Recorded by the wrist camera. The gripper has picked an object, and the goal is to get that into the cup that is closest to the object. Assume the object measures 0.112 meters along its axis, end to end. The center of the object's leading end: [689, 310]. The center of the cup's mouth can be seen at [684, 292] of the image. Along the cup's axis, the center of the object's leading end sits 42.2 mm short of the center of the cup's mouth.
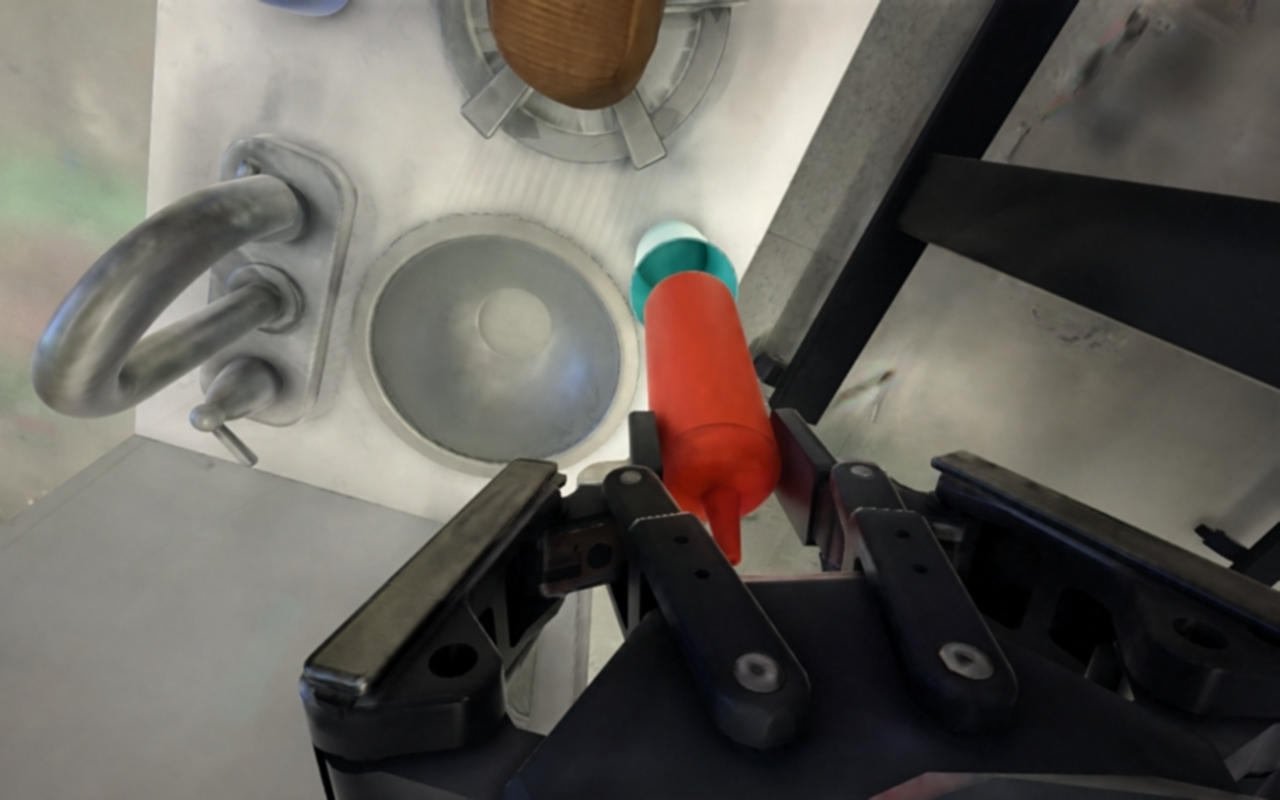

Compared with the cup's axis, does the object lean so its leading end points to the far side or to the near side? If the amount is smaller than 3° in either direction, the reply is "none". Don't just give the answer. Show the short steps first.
If it were straight, the object would be seen about 19° from end-on
It's seen about 31° from end-on
Its tail end leans 31 - 19 = 12° to the far side, so its leading end points to the near side
So: Near side

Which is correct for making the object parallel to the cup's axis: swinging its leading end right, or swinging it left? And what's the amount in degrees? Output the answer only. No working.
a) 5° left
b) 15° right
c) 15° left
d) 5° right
a

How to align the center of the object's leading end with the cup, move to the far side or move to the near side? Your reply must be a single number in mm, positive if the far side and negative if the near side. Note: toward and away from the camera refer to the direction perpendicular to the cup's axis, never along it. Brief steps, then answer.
Leading end at [689, 310], cup at [684, 292]
Gap along the axis ≈ 42.2 mm
Pushed straight in, it lands at [678, 280]
Its miss has a component of 13.6 px to the near side
Scale that way ≈ 2.19 px/mm
Offset = 13.6 / 2.19 = 6.2 mm
So: 6.2
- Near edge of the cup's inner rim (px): [667, 242]
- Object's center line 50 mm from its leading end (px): [703, 393]
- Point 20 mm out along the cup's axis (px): [688, 306]
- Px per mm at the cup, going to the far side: 2.2
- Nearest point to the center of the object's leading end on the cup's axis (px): [694, 325]
